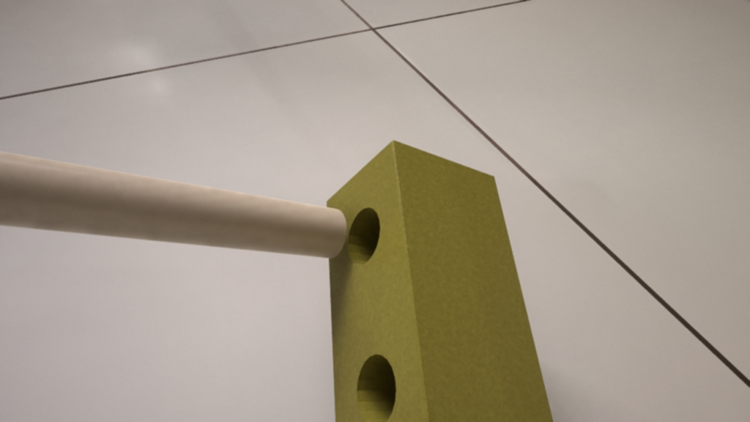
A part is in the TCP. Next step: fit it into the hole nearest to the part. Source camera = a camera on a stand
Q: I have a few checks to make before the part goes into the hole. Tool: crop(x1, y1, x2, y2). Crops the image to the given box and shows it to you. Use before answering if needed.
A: crop(200, 50, 510, 360)
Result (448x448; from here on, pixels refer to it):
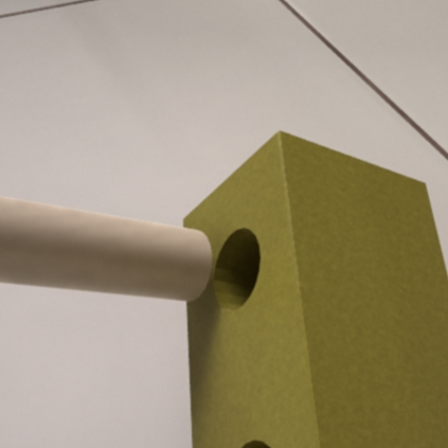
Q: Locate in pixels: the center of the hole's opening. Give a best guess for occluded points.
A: [236, 269]
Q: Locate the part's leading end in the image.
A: [191, 265]
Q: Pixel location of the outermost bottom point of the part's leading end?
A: [186, 301]
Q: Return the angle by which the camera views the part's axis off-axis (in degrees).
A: 58
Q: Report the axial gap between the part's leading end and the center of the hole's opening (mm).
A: 4.5
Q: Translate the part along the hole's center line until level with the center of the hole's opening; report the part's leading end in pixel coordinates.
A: [209, 269]
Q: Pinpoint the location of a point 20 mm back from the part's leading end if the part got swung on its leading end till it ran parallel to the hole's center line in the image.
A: [106, 246]
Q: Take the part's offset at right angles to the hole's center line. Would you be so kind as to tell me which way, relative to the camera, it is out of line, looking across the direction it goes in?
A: Away from the camera
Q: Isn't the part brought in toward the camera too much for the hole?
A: No
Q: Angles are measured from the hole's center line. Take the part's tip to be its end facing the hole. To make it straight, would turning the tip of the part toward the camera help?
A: Yes
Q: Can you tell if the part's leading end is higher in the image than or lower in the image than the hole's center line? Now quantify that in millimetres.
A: 1.2 mm lower
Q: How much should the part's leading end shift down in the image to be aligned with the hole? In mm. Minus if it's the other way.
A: -1.2
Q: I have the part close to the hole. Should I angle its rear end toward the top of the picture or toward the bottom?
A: Top
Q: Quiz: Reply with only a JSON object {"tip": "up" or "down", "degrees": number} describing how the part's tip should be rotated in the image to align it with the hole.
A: {"tip": "down", "degrees": 4}
